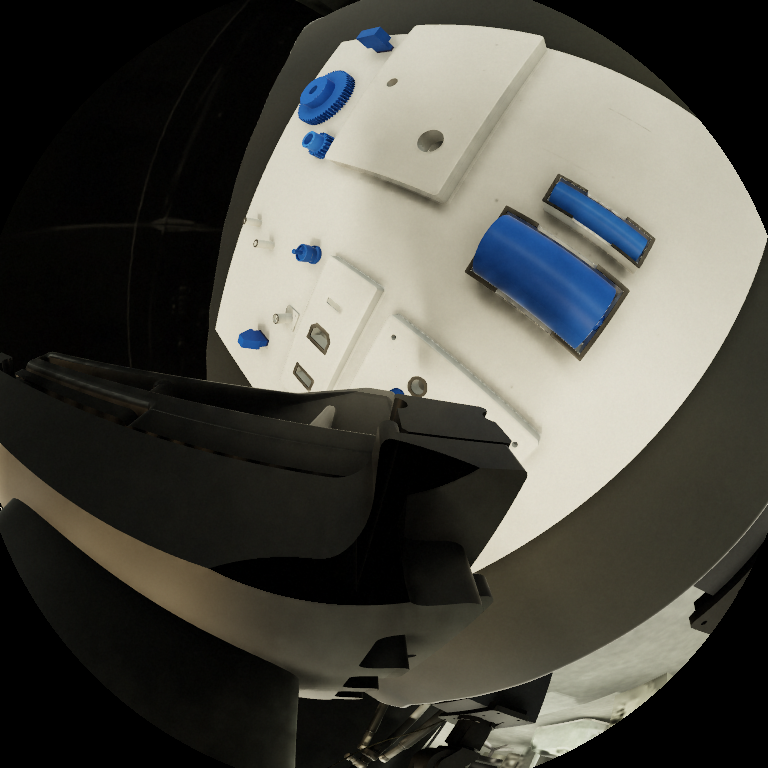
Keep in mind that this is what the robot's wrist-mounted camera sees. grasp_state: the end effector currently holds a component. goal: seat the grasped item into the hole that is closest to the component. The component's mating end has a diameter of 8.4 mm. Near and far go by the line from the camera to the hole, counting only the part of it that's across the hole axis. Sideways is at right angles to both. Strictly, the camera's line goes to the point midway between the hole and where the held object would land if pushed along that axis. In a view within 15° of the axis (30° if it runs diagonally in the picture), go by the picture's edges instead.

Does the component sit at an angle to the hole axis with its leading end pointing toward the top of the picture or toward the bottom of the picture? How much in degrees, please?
Can't tell exactly from this view: probably between 33° up and 1° up. A closer look or another angle would help.
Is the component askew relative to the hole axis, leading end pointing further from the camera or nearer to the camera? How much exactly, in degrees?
Hard to tell from this view: somewhere between 0° and 32° further. A closer look or another angle would help.
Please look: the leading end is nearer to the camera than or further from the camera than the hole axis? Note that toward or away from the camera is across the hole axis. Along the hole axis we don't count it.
nearer
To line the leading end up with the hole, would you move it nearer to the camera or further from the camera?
further
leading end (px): (397, 395)
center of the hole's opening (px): (417, 387)
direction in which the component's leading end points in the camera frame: [0.42, -0.24, 0.88]
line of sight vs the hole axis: 30°
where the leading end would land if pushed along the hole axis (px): (421, 385)
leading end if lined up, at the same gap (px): (392, 397)
